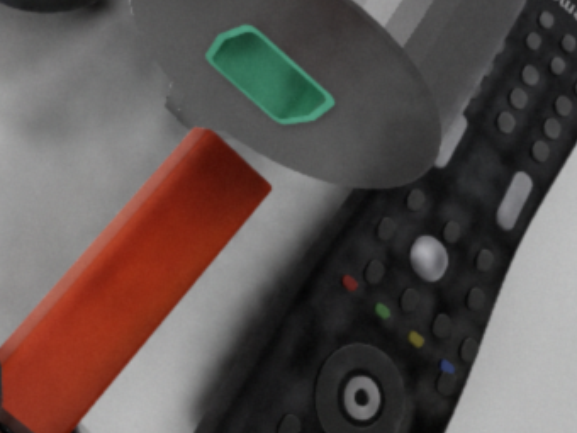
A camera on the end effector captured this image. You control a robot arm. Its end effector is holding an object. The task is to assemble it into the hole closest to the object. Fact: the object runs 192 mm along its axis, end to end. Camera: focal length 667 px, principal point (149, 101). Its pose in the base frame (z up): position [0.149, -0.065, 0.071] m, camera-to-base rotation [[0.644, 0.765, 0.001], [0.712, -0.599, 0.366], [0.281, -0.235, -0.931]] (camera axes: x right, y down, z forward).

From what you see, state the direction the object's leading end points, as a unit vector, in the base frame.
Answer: [-0.13, 0.98, 0.17]
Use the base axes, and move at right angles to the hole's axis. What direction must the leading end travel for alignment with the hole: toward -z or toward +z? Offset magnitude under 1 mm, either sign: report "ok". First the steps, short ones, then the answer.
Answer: Move to the right ≈ -3.8 mm, along [0.96, 0.17, 0.21]
Move further from the camera ≈ -4.1 mm, along [0.21, 0.04, -0.98]
z: -3.8 × 0.21 + -4.1 × -0.98 = 3.2 mm
Answer: +z
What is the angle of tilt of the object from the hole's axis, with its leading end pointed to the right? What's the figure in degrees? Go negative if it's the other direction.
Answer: +4
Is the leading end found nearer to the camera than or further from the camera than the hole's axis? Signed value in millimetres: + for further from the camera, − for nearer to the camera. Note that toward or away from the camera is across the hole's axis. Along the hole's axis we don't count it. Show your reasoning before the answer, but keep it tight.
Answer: Leading end at (230, 158), hole at (266, 78)
Gap along the axis ≈ 18.0 mm
Pushed straight in, it lands at (275, 96)
Its miss has a component of 9.2 px further from the camera
Scale that way ≈ 2.23 px/mm
Offset = 9.2 / 2.23 = 4.1 mm
Answer: +4.1
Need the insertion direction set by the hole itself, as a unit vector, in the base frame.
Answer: [-0.18, 0.98, 0.00]
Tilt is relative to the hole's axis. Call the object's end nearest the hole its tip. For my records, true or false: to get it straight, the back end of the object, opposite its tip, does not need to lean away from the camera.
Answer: True
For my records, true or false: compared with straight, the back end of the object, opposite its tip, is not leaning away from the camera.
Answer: False
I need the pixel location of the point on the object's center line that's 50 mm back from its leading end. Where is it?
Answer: (65, 351)
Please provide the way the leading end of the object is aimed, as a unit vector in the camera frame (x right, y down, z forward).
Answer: [0.66, -0.73, 0.20]
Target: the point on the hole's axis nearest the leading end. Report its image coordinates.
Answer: (219, 141)
